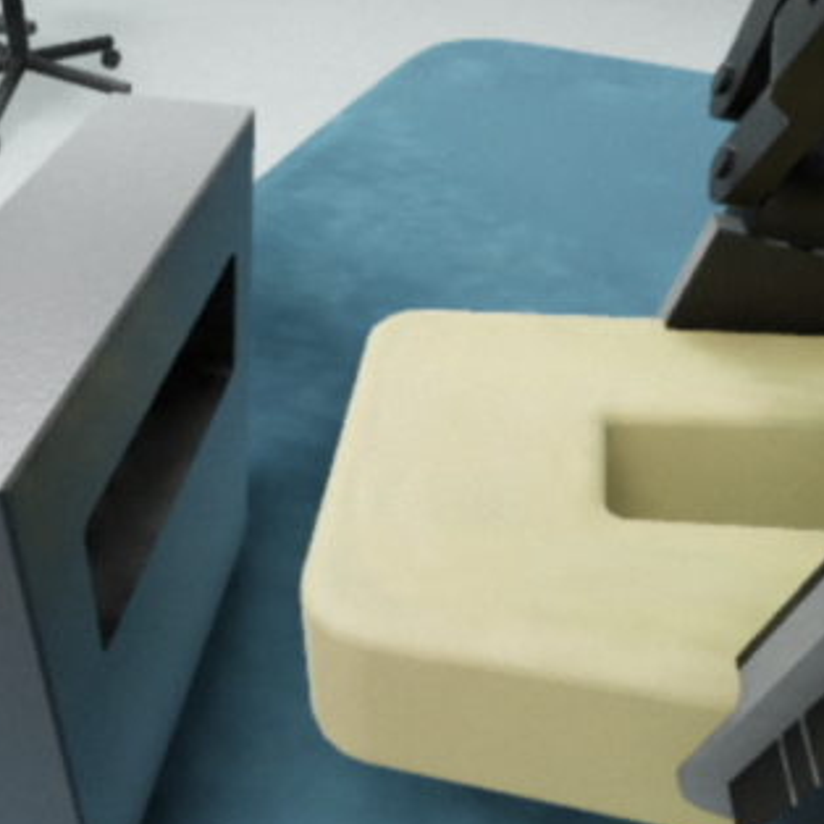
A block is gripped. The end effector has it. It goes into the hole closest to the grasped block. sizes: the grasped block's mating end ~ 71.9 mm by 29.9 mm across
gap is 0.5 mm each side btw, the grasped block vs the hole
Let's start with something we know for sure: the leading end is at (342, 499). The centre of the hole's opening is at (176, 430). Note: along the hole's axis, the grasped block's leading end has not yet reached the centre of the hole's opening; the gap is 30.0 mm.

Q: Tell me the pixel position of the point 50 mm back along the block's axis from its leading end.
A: (696, 547)

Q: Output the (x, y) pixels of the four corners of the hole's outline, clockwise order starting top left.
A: (235, 247), (234, 369), (103, 658), (82, 529)

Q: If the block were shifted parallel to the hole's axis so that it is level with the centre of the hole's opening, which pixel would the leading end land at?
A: (167, 460)

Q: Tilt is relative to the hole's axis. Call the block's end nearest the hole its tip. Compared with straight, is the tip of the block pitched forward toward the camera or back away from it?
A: The tip is pitched back away from the camera.

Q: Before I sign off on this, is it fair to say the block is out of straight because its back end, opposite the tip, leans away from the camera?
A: No

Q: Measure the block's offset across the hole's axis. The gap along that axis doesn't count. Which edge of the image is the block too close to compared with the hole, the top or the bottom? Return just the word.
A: bottom

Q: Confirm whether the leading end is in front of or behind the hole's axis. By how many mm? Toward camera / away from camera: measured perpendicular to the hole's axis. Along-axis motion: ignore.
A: in front, 1 mm

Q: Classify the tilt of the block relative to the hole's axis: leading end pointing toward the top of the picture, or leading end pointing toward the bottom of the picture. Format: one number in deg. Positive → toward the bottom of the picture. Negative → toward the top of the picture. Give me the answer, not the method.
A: +5

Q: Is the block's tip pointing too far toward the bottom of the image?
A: Yes

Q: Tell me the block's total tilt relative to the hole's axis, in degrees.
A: 7°
